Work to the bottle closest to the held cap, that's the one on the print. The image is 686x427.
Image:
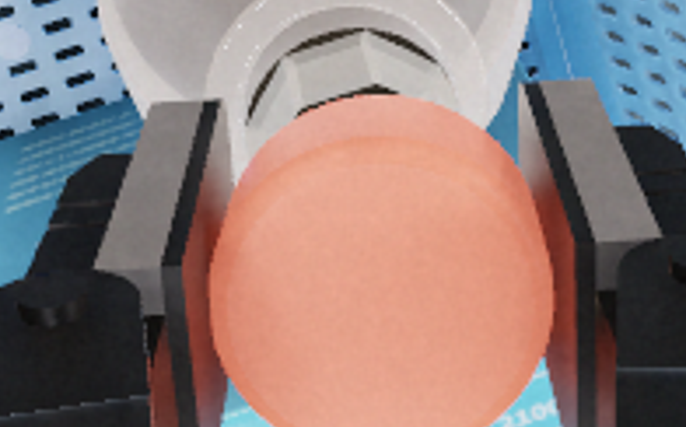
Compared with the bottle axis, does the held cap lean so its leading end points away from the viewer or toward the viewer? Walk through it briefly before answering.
If it were straight, the held cap would be seen about 27° from end-on
It's seen about 20° from end-on
Its tail end leans 27 - 20 = 7° toward the viewer, so its leading end points away from the viewer
Final answer: Away
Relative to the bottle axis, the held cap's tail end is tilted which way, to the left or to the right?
Left
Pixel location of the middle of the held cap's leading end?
(382, 240)
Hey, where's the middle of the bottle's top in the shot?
(367, 181)
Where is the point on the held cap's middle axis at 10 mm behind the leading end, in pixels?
(381, 280)
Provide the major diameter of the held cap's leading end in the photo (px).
311 px
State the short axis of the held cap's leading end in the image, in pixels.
291 px
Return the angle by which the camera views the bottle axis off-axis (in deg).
24°
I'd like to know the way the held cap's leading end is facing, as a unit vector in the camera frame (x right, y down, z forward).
[-0.01, -0.24, 0.97]
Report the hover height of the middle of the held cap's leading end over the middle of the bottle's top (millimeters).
14.4 mm
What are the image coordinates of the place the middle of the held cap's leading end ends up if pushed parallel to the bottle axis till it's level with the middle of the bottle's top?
(366, 179)
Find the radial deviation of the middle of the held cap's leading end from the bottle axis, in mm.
0.3 mm
